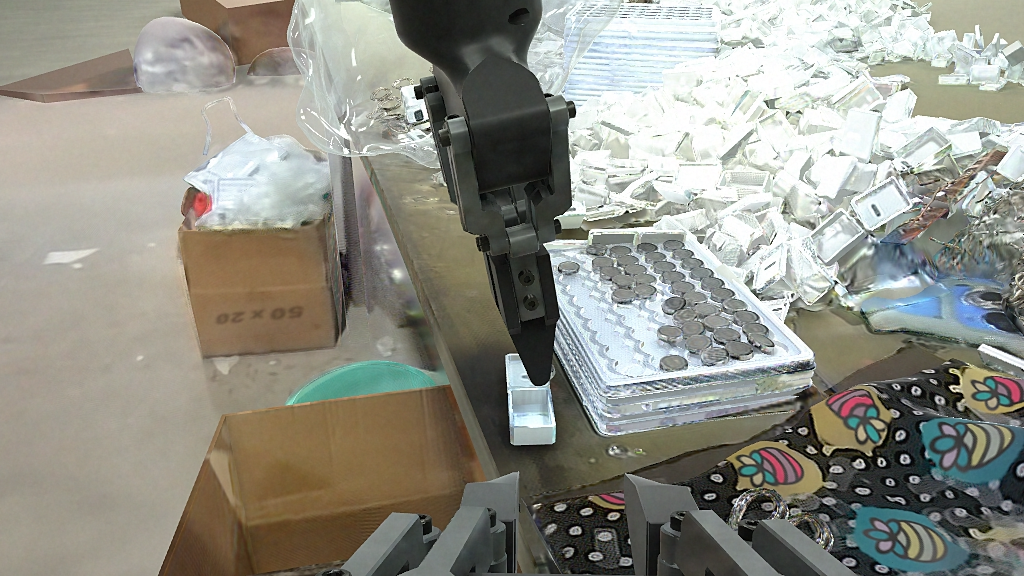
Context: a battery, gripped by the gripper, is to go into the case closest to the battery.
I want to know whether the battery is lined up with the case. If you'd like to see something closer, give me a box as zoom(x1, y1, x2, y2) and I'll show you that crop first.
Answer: zoom(490, 350, 590, 450)
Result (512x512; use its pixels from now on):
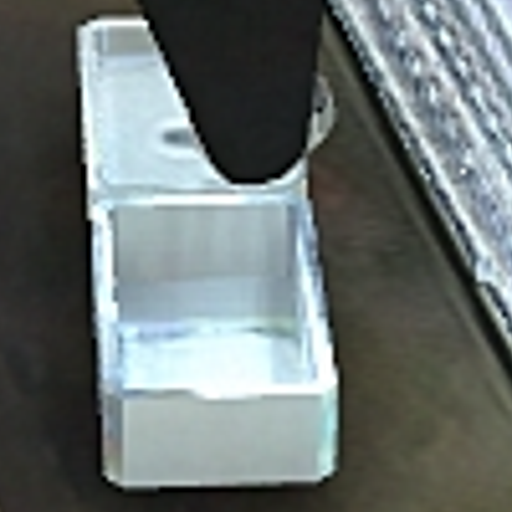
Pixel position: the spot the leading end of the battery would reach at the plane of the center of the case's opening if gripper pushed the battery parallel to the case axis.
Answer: [263, 271]
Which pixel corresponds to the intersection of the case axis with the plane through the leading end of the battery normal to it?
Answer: [211, 154]
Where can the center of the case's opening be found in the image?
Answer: [210, 292]
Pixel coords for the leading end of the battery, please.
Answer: [265, 134]
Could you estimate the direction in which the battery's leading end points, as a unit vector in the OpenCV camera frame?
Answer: [0.20, 0.88, 0.43]
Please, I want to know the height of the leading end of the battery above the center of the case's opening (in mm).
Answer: 13 mm
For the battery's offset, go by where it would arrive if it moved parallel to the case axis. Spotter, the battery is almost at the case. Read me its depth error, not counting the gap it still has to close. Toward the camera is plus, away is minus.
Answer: -3 mm
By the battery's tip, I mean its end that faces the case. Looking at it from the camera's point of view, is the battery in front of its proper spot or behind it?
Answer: behind
